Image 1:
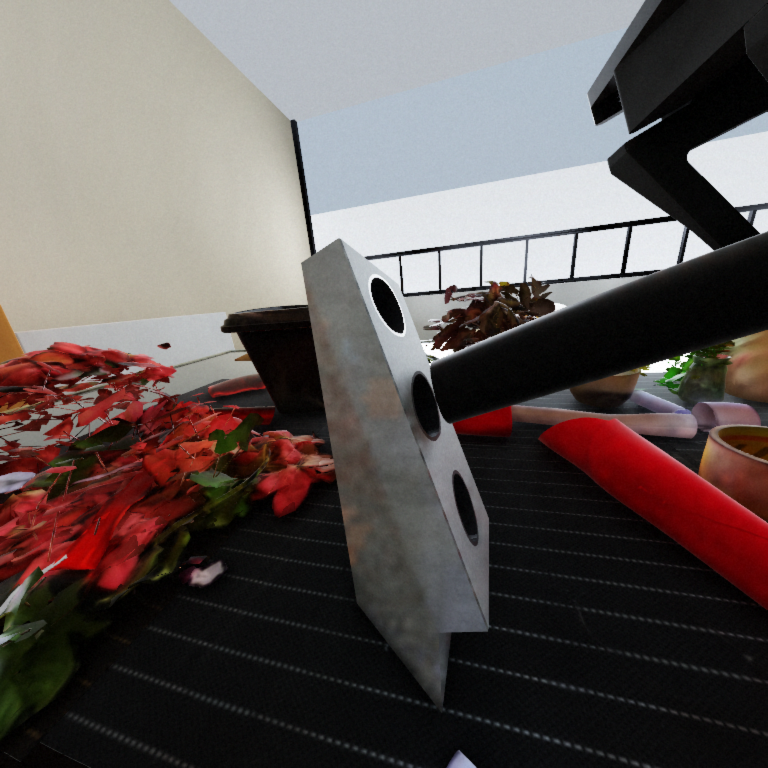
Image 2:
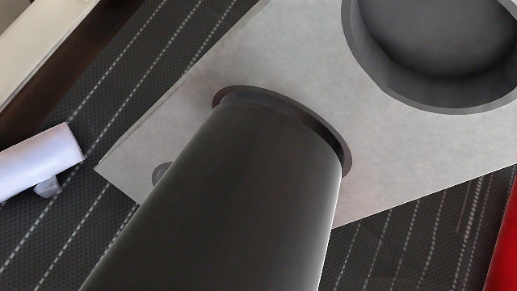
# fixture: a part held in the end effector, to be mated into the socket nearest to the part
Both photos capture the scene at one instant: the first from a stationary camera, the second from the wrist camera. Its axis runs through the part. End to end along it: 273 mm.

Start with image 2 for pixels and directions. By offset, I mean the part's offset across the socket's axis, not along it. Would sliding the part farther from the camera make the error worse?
No
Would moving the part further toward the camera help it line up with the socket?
No
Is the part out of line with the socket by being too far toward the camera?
Yes
